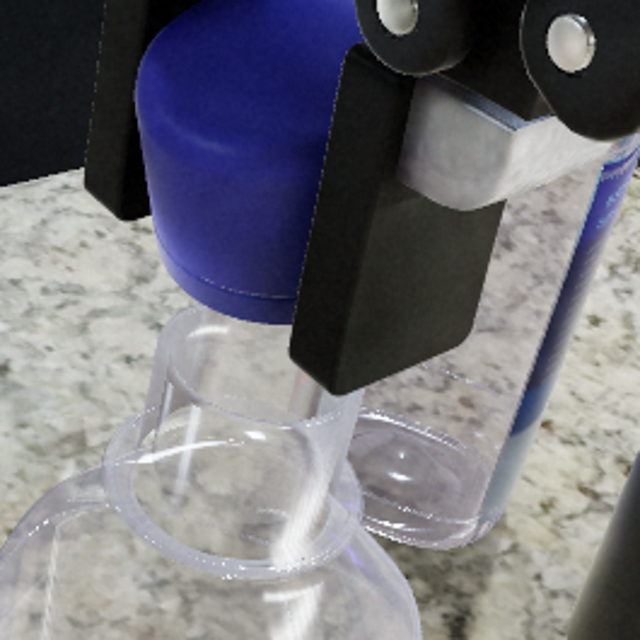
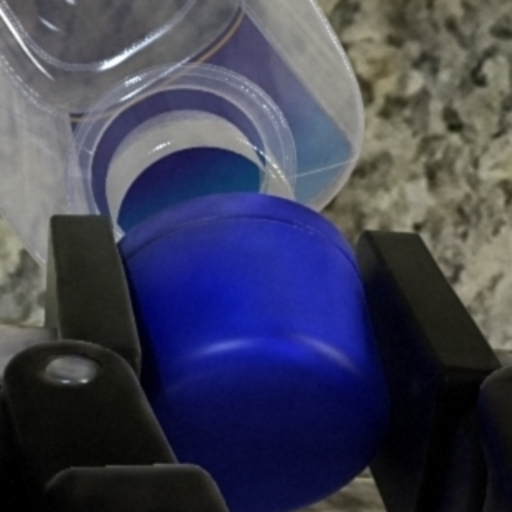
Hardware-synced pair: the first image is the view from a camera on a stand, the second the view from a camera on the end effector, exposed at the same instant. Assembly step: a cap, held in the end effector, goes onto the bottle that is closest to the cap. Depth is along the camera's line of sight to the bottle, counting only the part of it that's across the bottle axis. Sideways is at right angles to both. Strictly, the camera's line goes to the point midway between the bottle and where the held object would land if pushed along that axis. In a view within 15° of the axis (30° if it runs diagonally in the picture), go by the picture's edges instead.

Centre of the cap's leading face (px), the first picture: (292, 223)
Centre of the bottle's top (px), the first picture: (262, 361)
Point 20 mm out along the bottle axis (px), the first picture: (296, 220)
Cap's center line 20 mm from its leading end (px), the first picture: (280, 85)
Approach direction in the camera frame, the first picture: [-0.19, 0.78, 0.59]
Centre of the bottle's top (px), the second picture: (199, 225)
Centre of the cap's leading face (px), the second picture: (224, 291)
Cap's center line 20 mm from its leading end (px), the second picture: (246, 420)
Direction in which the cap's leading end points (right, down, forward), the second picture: [0.01, -0.67, 0.74]
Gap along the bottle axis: 20 mm
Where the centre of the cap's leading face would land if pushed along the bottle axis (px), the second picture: (200, 229)
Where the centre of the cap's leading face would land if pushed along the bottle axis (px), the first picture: (259, 363)
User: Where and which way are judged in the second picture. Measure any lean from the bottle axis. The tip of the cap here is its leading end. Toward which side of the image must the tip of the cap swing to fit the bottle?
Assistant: Left
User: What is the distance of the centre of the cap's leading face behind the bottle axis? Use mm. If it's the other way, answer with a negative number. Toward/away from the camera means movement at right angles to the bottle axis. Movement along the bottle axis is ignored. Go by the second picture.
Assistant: +1
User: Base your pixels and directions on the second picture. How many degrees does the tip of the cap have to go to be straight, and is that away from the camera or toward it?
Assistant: 18.0°, away from the camera
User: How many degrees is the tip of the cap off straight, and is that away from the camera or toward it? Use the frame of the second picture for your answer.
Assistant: 18.0°, toward the camera
